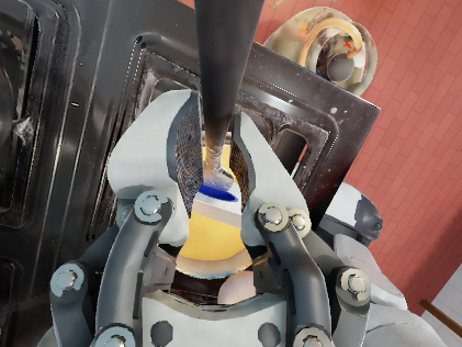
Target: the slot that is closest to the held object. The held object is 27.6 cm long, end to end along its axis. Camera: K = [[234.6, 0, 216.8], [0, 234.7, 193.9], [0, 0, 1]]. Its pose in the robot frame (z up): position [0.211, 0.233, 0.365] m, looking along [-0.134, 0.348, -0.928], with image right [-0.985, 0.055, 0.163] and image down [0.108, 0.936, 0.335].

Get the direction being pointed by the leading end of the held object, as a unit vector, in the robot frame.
[-0.06, 0.52, -0.85]

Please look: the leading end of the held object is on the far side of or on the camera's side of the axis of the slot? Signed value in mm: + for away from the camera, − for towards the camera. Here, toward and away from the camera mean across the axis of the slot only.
4.4

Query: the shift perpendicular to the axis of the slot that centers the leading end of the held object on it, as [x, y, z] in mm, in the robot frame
[-3.4, 4.4, 3.7]

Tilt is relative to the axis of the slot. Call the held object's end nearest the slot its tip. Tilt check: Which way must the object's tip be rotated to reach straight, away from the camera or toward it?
The tip must be rotated 8° toward the camera.

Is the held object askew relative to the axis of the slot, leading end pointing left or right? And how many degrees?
right, 1°

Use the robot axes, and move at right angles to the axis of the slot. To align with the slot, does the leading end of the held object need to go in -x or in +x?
-x

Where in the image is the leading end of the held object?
[210, 186]

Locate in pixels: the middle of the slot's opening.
[214, 192]

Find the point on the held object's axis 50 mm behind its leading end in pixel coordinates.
[211, 172]

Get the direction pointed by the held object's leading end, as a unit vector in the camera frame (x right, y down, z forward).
[-0.05, 0.20, 0.98]

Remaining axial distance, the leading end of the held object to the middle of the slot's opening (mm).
Can't tell exactly at this size: roughly 0 to 14 mm. A closer look would settle it.

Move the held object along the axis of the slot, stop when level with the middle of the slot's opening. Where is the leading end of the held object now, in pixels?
[210, 187]

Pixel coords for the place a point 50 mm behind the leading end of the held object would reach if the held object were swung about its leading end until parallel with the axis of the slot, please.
[214, 164]

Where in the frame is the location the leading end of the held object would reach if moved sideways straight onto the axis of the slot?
[214, 191]
